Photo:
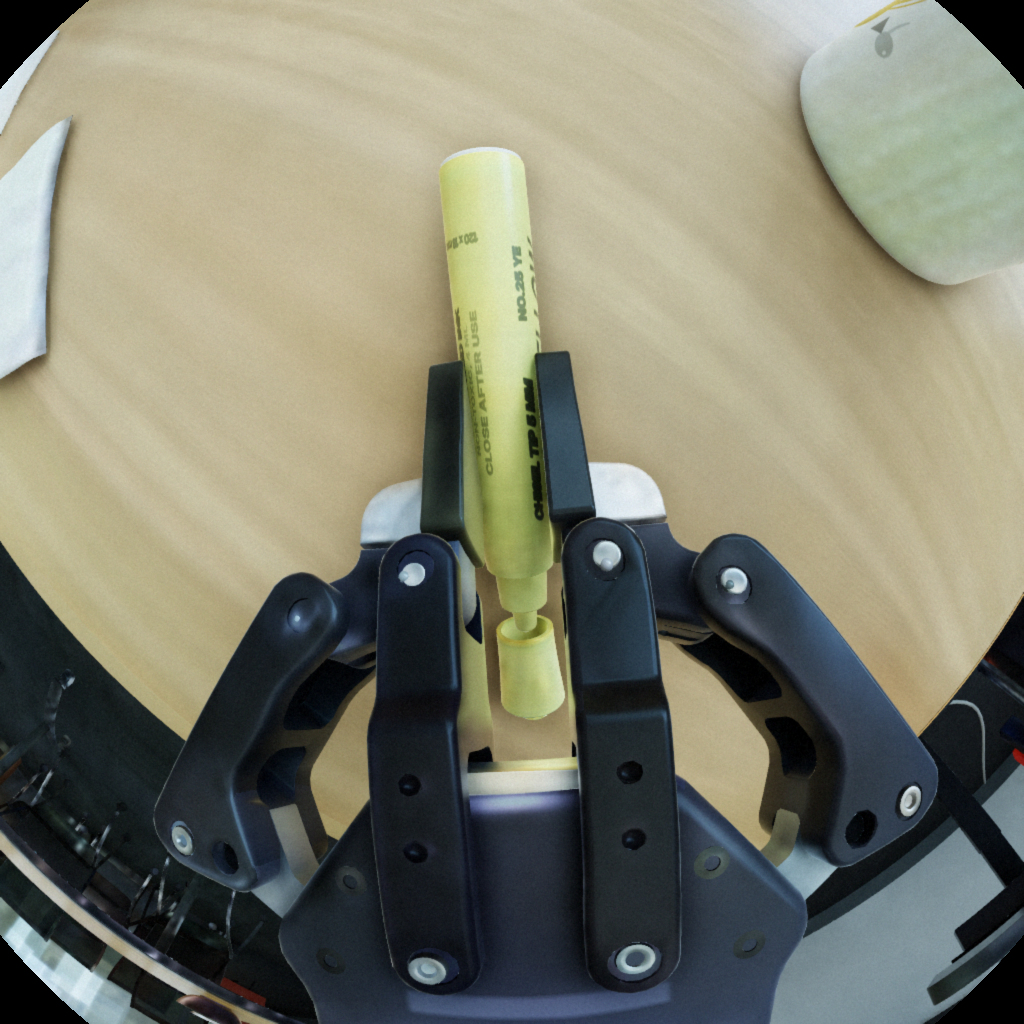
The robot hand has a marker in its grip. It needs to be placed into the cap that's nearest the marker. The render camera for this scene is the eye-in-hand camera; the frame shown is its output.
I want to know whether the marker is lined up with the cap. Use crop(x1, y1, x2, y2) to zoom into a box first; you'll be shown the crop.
crop(410, 460, 630, 680)
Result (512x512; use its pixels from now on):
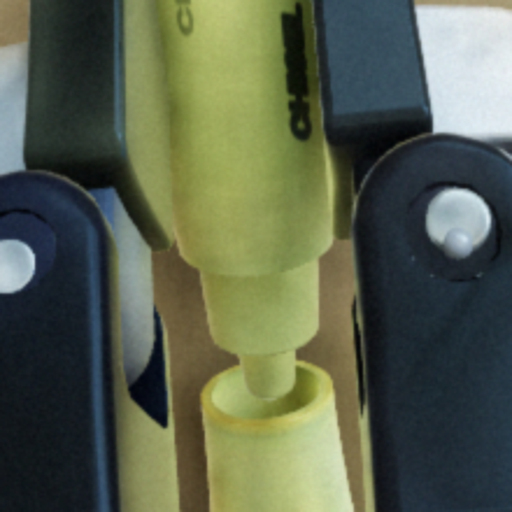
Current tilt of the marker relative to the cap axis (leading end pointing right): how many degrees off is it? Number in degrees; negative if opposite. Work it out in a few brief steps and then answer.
Leading end at [271, 401]
30 mm back along its center line: [246, 140]
If it were straight, that would be at [239, 137]
The difference has a component of 6.8 px right
At about 10.29 px/mm, that's 6.8 / 10.29 = 0.7 mm
Its back end leans asin(0.7 / 30) = 1° that way, so its leading end points left
So: -1
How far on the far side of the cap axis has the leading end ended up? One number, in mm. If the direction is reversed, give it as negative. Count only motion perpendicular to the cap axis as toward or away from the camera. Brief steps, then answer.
Leading end at [271, 401], cap at [266, 390]
Gap along the axis ≈ 2.6 mm
Pushed straight in, it lands at [274, 420]
Its miss has a component of 31.5 px towards the camera
Scale that way ≈ 4.55 px/mm
Offset = 31.5 / 4.55 = 6.9 mm
So: -6.9
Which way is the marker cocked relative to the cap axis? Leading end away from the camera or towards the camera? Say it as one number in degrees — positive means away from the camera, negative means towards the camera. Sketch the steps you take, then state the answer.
If it were straight, the marker would be seen about 59° from end-on
It's seen about 57° from end-on
Its back end leans 59 - 57 = 2° towards the camera, so its leading end points away from the camera
So: 2
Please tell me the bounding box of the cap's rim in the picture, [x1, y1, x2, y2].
[212, 363, 320, 418]
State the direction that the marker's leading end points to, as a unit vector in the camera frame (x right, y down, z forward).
[0.09, 0.95, 0.31]
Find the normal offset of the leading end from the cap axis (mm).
6.9 mm
